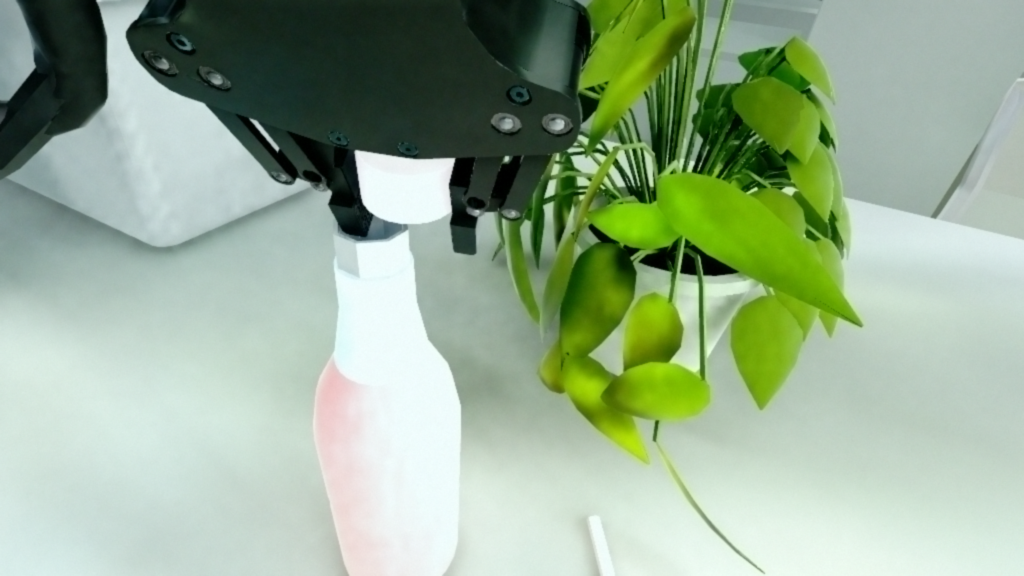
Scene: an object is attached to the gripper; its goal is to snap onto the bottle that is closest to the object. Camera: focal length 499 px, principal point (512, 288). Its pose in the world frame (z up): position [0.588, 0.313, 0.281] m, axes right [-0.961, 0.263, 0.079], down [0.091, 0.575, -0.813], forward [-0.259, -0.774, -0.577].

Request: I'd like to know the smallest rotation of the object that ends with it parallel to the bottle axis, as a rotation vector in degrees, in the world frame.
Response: [10, -2, 0]
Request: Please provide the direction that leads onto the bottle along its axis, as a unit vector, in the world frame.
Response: [0.00, 0.00, -1.00]
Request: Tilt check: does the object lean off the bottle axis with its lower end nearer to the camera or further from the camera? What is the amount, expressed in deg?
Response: further, 10.5°
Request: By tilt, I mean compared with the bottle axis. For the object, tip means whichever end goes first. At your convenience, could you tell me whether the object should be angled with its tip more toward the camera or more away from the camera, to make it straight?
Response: Toward
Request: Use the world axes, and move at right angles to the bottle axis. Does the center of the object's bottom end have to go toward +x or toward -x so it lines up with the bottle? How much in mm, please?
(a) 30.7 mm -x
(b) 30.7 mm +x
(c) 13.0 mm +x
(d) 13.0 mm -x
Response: c
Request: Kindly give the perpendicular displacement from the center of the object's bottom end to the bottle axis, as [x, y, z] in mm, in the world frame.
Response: [13.0, -3.0, 0.0]
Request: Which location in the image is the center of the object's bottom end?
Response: (411, 193)
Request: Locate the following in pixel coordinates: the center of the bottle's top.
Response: (370, 224)
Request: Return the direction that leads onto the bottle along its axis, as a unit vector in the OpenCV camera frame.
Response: [-0.08, 0.81, 0.58]
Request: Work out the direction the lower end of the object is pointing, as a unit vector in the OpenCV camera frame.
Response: [-0.10, 0.69, 0.72]
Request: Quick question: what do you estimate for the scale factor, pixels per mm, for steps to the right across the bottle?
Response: 3.2
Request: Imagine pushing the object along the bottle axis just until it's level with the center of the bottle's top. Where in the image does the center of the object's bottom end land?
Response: (412, 226)
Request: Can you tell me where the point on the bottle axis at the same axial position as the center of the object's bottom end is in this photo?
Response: (367, 191)
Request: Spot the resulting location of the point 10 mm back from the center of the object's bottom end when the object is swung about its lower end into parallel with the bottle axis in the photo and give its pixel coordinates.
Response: (409, 162)
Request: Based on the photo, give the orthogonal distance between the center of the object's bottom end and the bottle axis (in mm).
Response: 13.3 mm
